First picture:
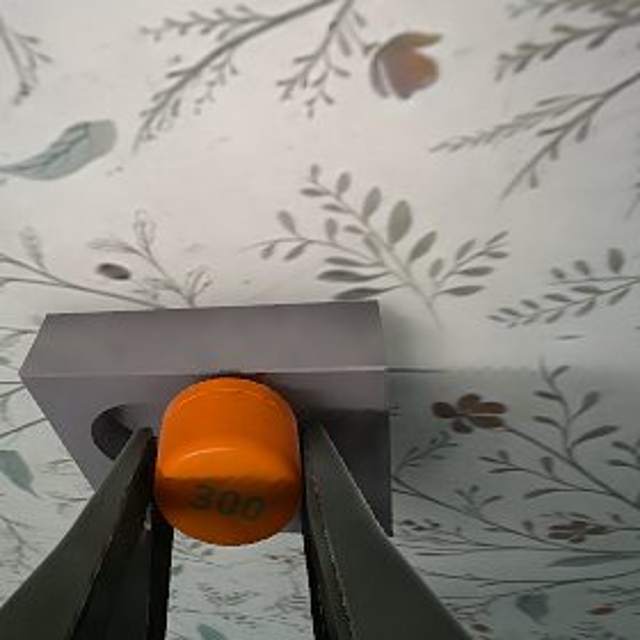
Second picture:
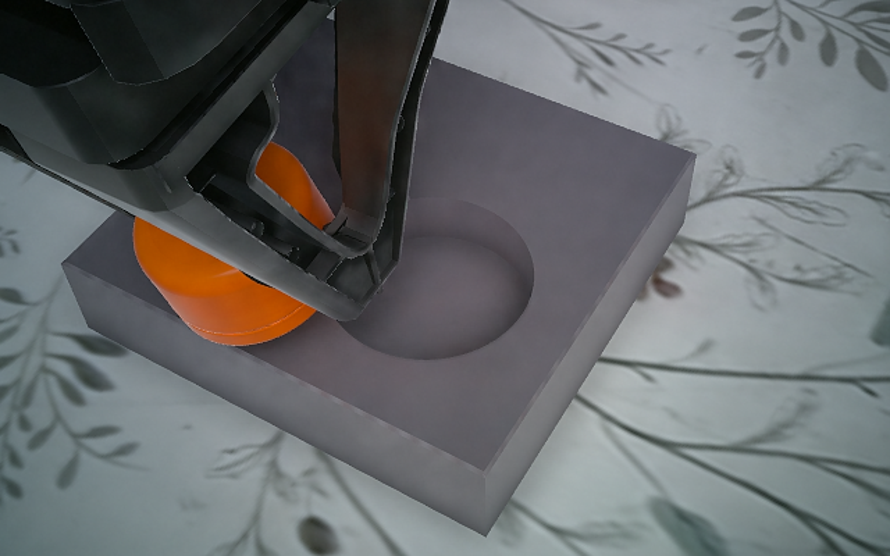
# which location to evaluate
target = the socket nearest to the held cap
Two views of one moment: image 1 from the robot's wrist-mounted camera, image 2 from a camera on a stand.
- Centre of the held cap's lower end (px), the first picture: (229, 430)
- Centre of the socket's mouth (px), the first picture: (159, 444)
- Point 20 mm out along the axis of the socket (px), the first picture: (141, 526)
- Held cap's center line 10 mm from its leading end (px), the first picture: (228, 468)
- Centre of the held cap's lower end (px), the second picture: (258, 266)
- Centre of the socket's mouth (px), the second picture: (428, 274)
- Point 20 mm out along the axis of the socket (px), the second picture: (423, 193)
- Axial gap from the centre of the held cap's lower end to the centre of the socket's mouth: 6.4 mm
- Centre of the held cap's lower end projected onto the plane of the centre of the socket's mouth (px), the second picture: (264, 290)
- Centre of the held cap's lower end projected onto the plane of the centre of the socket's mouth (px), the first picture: (232, 405)
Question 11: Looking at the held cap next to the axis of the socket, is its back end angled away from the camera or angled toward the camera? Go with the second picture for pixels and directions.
Toward
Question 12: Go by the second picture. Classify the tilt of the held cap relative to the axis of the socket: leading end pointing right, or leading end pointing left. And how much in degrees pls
Right, 14°
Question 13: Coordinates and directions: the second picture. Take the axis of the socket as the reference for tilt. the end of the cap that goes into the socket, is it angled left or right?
right
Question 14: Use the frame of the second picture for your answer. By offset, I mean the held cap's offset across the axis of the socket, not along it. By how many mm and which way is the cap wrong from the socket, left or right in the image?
28.2 mm left
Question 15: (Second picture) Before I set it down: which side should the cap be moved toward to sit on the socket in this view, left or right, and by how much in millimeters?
Right, 28.2 millimeters
